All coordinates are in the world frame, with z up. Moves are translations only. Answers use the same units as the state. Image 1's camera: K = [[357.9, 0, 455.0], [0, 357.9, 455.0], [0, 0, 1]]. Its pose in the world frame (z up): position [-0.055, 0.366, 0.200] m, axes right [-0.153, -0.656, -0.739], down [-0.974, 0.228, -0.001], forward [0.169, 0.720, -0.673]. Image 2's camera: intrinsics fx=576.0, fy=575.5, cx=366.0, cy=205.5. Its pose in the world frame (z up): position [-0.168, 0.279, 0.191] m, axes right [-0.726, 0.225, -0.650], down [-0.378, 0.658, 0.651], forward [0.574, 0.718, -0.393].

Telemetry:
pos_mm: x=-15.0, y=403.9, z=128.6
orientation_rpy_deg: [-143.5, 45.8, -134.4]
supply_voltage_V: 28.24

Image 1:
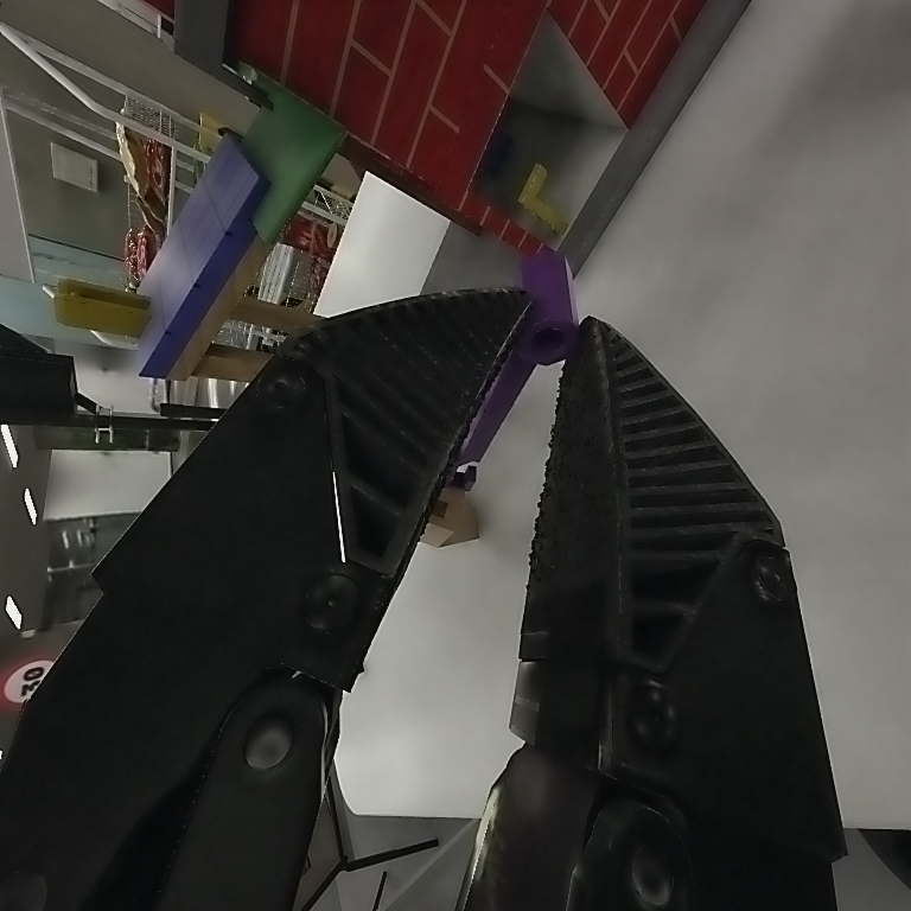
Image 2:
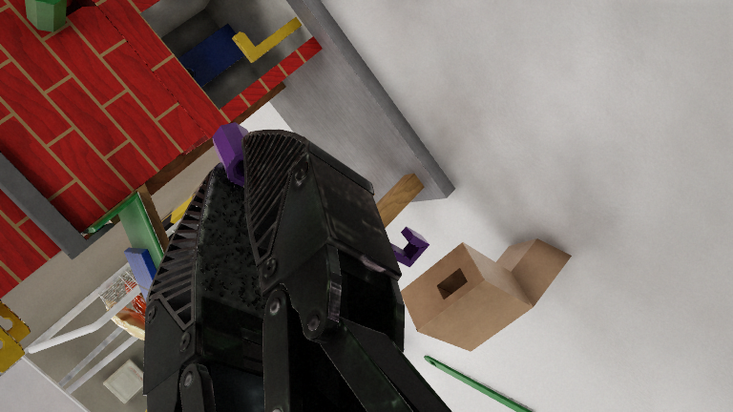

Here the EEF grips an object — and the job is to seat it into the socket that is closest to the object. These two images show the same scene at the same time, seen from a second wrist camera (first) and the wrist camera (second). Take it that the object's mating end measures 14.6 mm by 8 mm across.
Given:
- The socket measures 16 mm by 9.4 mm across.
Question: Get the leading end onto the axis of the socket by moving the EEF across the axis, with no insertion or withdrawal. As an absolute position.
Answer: x=-16.5, y=406.2, z=133.9
